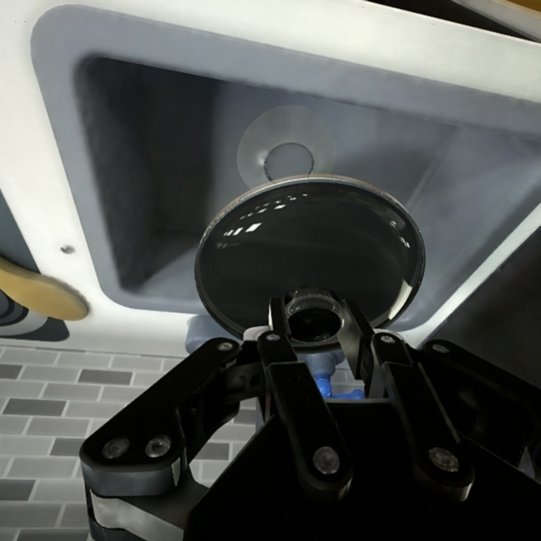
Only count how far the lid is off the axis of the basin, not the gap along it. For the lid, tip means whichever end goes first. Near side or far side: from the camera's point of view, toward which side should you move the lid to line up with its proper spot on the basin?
Near side
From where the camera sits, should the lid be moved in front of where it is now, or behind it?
in front
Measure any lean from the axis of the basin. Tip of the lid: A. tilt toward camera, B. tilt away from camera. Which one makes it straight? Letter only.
A
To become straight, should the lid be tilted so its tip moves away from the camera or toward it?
It should be tilted so its tip moves toward the camera.
